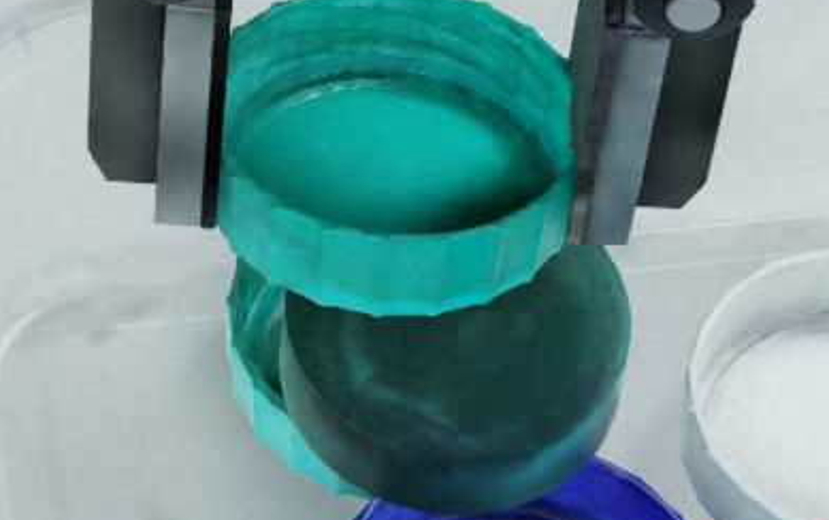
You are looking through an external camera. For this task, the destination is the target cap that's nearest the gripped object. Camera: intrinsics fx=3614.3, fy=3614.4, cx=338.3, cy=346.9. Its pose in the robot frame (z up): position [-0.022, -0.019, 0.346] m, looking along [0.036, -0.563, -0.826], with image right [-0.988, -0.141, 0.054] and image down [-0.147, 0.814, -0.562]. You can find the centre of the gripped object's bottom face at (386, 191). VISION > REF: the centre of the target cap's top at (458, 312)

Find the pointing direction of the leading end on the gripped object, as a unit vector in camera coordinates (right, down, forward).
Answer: [-0.07, 0.70, 0.71]
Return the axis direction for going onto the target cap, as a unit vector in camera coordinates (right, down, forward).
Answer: [-0.05, 0.56, 0.83]
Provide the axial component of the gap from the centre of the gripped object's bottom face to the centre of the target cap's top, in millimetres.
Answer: 13.3
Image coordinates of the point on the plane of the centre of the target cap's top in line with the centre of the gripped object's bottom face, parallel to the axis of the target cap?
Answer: (379, 264)
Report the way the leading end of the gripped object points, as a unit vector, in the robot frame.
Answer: [-0.01, 0.18, -0.98]
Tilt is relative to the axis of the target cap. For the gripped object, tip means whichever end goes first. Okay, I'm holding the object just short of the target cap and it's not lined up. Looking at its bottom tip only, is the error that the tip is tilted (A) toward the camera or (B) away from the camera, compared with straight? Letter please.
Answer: A
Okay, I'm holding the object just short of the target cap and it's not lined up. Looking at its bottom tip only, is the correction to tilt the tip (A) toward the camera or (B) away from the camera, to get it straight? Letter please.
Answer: B
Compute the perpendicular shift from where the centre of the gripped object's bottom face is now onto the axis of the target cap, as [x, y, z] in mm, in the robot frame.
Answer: [-9.3, 4.7, 0.0]
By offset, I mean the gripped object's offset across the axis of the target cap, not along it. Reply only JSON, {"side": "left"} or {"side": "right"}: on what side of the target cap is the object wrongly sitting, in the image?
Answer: {"side": "left"}
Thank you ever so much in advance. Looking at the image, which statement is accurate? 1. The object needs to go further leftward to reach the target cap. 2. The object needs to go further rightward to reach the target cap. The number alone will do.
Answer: 2
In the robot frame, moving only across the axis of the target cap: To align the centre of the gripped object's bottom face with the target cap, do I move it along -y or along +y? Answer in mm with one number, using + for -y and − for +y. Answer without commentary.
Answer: -4.7
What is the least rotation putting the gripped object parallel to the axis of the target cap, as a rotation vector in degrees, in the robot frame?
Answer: [-11, -1, 0]
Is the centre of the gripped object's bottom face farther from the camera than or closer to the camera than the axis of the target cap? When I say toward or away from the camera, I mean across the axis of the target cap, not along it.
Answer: farther
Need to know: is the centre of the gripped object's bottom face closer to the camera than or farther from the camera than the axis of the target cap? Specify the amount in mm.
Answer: 4.9 mm farther
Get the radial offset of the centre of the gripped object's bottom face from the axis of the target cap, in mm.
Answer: 10.4
